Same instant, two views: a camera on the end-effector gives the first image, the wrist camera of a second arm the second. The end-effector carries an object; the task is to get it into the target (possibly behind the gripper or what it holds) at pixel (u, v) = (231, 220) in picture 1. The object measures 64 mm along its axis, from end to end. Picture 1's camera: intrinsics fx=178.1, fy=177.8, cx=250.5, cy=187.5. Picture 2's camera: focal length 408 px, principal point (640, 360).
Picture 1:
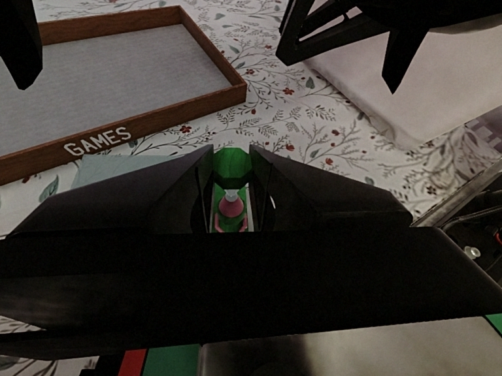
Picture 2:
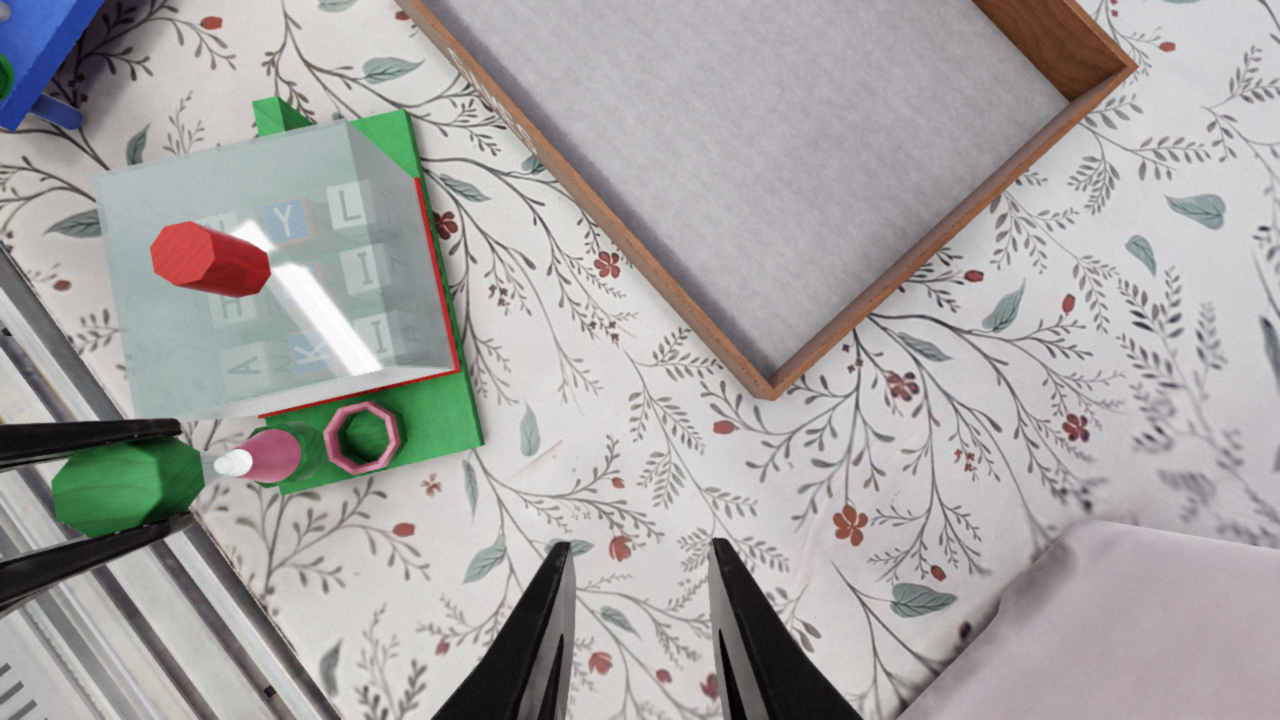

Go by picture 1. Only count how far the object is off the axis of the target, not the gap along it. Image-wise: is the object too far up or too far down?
Too far down

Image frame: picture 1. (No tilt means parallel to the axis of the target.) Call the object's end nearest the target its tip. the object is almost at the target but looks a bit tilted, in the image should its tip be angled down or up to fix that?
its tip should be angled up.

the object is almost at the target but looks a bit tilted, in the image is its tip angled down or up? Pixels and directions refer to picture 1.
its tip is angled down.

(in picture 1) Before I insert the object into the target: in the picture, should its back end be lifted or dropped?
Dropped
